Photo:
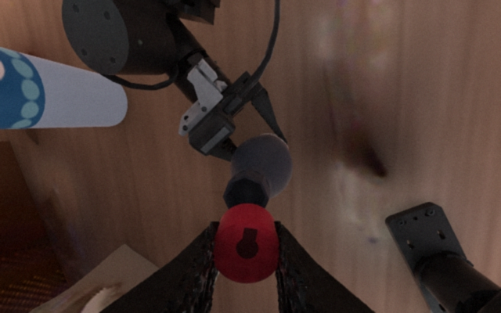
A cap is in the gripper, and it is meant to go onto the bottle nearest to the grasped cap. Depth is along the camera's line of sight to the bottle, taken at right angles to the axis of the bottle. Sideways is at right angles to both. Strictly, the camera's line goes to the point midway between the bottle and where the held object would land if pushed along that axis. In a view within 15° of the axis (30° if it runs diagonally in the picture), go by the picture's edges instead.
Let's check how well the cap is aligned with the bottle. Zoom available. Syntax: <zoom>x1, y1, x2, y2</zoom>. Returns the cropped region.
<zoom>160, 140, 300, 280</zoom>
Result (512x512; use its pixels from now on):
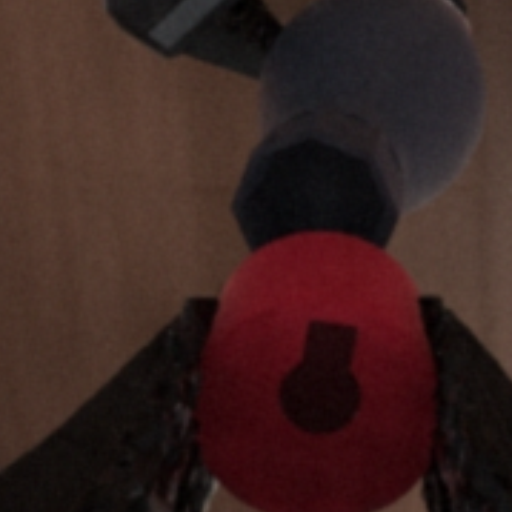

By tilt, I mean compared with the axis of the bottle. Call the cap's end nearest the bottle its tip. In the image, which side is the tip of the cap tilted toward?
Left

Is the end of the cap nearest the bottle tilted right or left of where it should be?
left

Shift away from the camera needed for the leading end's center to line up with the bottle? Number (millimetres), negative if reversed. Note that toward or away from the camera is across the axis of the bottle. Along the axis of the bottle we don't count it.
-14.6

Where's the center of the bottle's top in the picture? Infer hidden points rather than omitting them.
[313, 212]

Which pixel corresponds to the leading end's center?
[321, 327]

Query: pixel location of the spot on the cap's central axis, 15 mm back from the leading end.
[317, 397]

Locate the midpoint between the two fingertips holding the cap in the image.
[320, 334]

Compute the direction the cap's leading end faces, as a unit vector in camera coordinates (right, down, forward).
[0.02, -0.19, 0.98]

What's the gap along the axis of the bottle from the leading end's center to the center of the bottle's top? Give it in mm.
4.6 mm

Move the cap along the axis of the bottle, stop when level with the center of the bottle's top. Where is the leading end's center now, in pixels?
[326, 311]

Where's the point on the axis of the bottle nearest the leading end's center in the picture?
[306, 224]

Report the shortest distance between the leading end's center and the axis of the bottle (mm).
16.6 mm
